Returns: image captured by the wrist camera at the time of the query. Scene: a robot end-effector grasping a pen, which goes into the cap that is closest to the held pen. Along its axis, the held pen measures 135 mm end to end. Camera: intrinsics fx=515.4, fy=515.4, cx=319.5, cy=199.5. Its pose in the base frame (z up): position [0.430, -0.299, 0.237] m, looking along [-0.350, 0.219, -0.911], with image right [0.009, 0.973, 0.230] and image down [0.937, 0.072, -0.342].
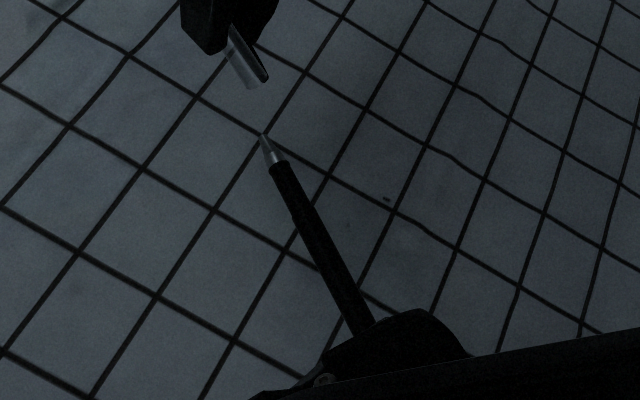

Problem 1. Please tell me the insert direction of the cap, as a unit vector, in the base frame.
[-0.84, -0.55, -0.01]
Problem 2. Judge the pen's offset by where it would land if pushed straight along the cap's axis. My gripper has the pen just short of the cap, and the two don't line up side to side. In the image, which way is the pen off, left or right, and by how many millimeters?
Left, 10 mm
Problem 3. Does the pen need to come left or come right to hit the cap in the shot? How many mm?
Right, 10 mm
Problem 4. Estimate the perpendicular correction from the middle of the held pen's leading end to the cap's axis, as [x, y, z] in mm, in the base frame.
[-5.2, 7.9, 3.1]
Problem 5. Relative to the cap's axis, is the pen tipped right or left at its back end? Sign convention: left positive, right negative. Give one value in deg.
4.1
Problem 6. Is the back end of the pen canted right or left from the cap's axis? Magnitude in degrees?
4.1 degrees left
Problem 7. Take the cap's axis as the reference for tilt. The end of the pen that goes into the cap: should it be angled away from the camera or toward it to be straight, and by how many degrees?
Toward the camera, 13.4°
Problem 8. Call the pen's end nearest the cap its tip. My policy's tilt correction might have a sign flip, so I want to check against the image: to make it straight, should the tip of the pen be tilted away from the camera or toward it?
The tip should be tilted toward the camera.
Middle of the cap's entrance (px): (256, 81)
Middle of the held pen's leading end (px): (262, 136)
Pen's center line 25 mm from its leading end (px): (289, 187)
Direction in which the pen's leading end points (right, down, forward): [-0.44, -0.80, 0.40]
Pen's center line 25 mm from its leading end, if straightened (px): (296, 189)
